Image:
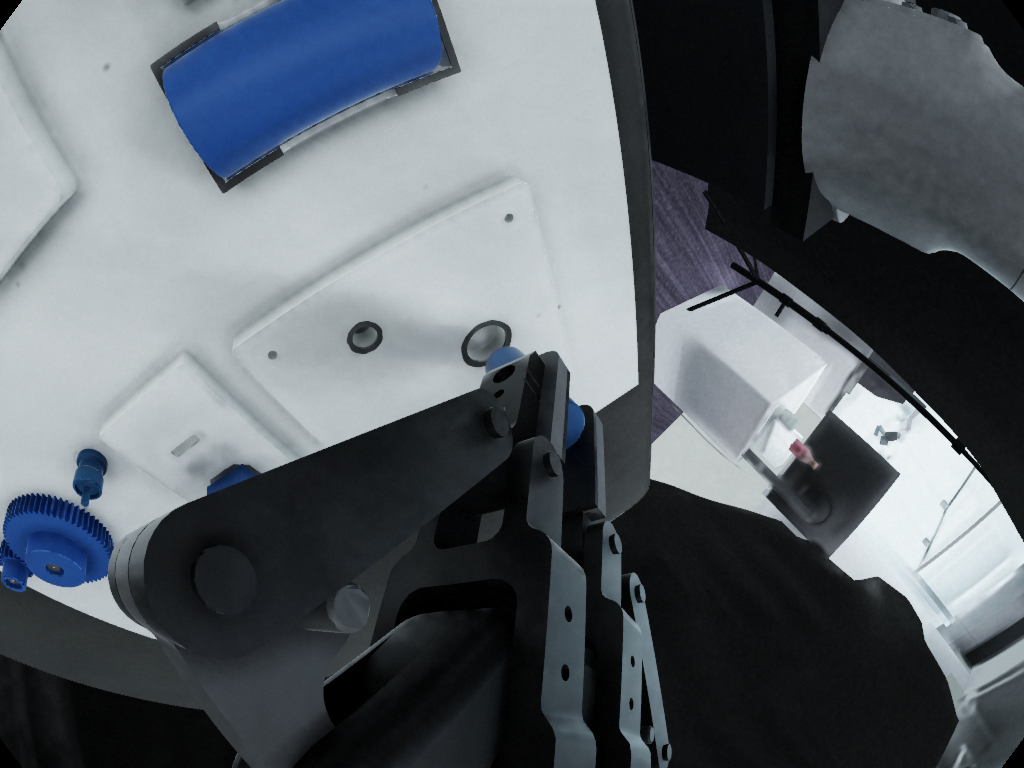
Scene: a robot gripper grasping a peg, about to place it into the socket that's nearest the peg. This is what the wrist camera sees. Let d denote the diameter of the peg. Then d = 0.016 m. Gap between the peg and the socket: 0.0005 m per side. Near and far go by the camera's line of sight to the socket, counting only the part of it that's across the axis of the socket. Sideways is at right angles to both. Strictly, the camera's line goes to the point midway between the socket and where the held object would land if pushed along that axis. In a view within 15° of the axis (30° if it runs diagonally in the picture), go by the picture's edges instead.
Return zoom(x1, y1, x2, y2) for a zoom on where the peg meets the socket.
zoom(430, 280, 540, 390)
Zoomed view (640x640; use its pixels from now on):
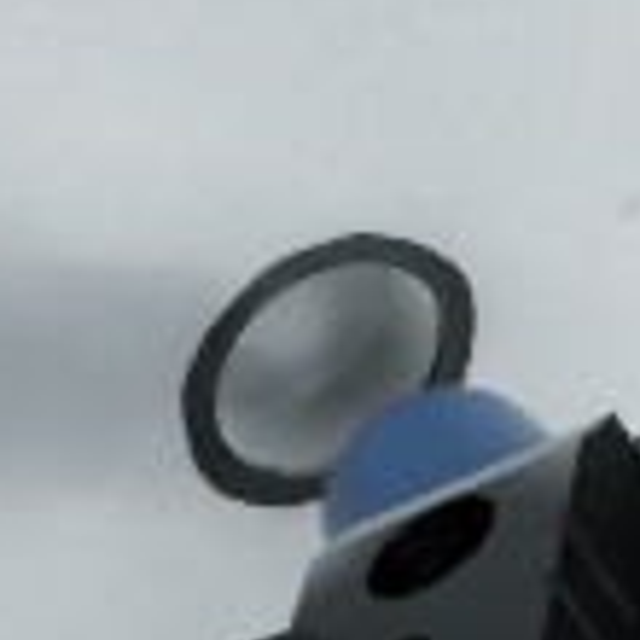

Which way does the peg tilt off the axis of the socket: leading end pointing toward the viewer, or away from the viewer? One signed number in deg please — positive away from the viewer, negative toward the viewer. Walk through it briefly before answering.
Leading end at (442, 504)
10 mm back along its center line: (489, 559)
If it were straight, that would be at (518, 600)
The difference has a component of 40.7 px toward the viewer
At about 10.65 px/mm, that's 40.7 / 10.65 = 3.8 mm
Its rear end leans asin(3.8 / 10) = 22° that way, so its leading end points away from the viewer
So: 22

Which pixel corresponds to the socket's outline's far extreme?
(387, 441)

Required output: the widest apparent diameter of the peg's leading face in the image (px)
252

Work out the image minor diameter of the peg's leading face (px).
227

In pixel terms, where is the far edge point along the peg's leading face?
(512, 591)

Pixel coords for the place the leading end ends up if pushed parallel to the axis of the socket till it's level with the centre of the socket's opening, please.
(335, 369)
